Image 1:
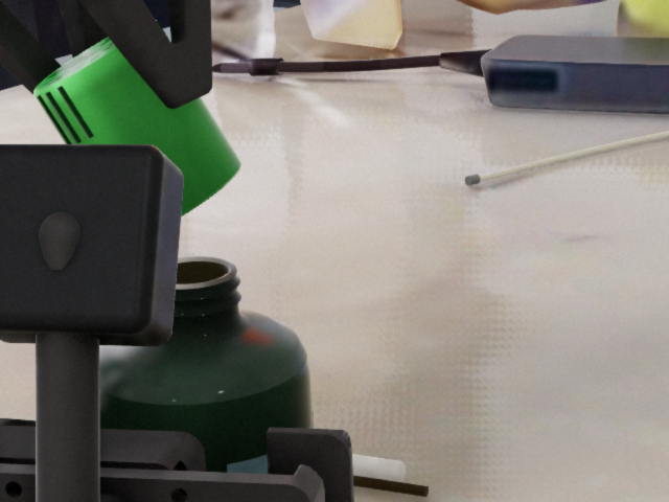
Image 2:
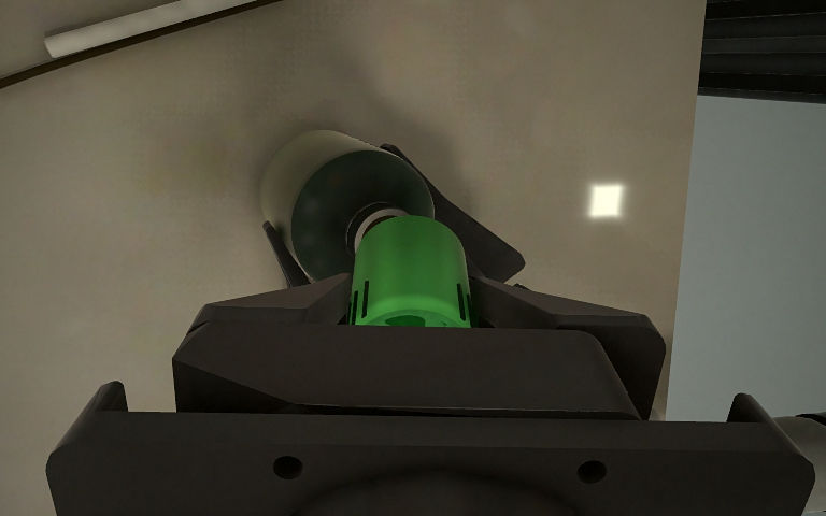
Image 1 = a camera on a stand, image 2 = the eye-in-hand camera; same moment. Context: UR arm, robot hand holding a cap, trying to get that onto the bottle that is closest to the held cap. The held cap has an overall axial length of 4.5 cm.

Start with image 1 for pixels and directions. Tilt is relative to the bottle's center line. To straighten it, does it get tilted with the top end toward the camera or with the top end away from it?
Top toward
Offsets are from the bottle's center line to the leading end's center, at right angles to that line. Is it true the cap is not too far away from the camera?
Yes
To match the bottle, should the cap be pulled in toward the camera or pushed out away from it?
Pushed out
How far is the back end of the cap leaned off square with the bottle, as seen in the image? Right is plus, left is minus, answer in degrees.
-27°
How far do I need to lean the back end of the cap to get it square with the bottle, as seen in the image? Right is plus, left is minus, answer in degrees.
27°
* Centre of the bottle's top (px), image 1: (190, 270)
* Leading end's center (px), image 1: (183, 199)
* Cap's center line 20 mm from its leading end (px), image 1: (143, 136)
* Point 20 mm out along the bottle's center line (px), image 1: (184, 198)
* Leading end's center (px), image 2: (410, 261)
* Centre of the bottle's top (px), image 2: (388, 243)
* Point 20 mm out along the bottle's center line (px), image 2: (409, 259)
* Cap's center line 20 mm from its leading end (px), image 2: (410, 299)
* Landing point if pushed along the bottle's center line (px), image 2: (389, 245)
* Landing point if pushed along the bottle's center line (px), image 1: (188, 271)
